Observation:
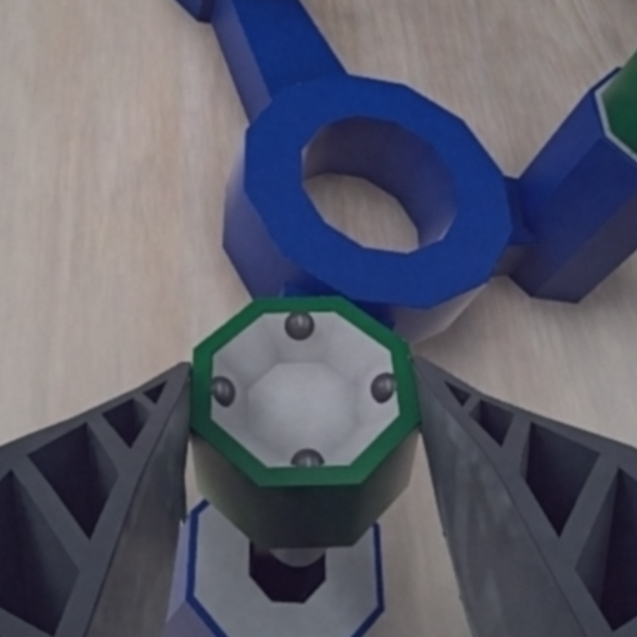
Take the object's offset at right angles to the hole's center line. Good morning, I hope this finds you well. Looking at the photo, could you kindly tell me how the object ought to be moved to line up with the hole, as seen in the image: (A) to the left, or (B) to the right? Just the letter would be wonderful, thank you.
B
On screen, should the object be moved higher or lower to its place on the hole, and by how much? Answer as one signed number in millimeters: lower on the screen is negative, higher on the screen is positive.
-0.6 mm
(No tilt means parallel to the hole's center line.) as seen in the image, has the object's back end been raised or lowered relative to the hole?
it's been raised.
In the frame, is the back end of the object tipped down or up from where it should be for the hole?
up
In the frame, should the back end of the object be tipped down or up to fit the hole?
down
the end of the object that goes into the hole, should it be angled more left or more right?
left
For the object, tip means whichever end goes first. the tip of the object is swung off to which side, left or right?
right
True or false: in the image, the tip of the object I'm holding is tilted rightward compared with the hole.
True
